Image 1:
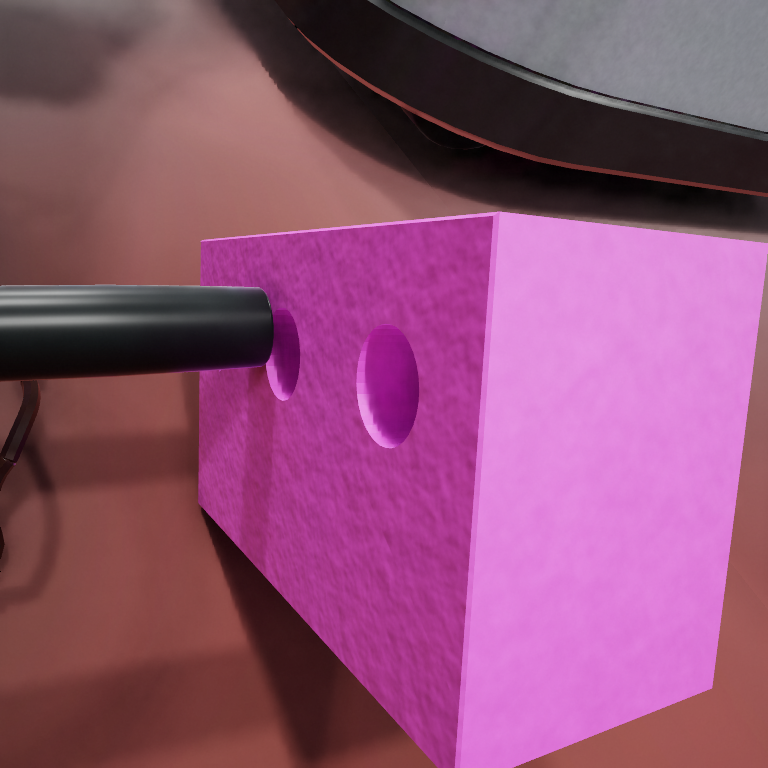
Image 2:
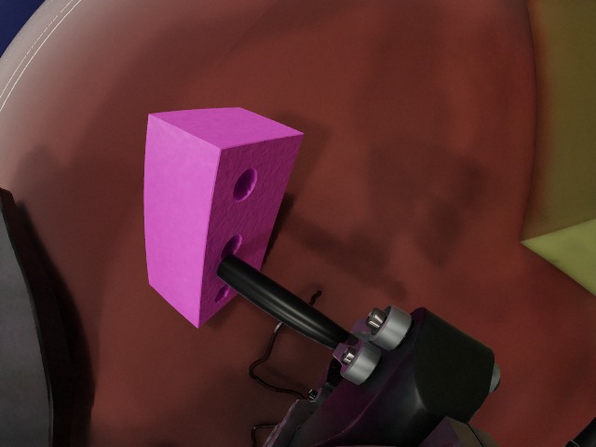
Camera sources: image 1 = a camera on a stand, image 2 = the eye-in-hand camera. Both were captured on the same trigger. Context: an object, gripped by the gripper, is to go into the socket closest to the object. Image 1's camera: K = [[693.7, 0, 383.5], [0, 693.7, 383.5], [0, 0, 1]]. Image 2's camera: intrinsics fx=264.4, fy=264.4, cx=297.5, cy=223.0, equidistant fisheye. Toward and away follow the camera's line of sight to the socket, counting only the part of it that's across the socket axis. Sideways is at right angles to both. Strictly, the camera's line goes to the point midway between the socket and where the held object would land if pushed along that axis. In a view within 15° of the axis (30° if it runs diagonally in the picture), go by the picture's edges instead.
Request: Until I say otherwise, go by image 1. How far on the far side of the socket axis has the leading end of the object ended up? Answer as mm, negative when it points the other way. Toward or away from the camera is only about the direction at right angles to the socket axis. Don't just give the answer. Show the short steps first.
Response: Image 1: leading end at (262, 327), socket at (281, 354)
Image 2: leading end at (224, 264), socket at (231, 248)
Let g be the gap along the axis, d the offset away from image 1's camera, and s the offset downward in image 1
s ≈ -6.5 mm
In image 1 it looks 4.7 mm out along the axis: 0.93 g + 0.37 d + 0.01 s = 4.7
In image 2 it looks 12.1 mm across the axis (down is positive): 0.63 d - 0.78 s = 12.1
Solving: g = 0.7 mm, d = 11.2 mm
=> +11.2
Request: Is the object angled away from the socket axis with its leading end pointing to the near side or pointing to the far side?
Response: near side
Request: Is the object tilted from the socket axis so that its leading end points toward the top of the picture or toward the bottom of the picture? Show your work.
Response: Leading end at (262, 327)
50 mm back along its center line: (36, 333)
If it were straight, that would be at (36, 324)
The difference has a component of 8.1 px toward the bottom of the picture
At about 4.72 px/mm, that's 8.1 / 4.72 = 1.7 mm
Its rear end leans asin(1.7 / 50) = 2° that way, so its leading end points toward the top of the picture
=> up
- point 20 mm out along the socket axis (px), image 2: (254, 264)
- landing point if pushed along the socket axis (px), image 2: (224, 264)
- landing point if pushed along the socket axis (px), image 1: (264, 327)
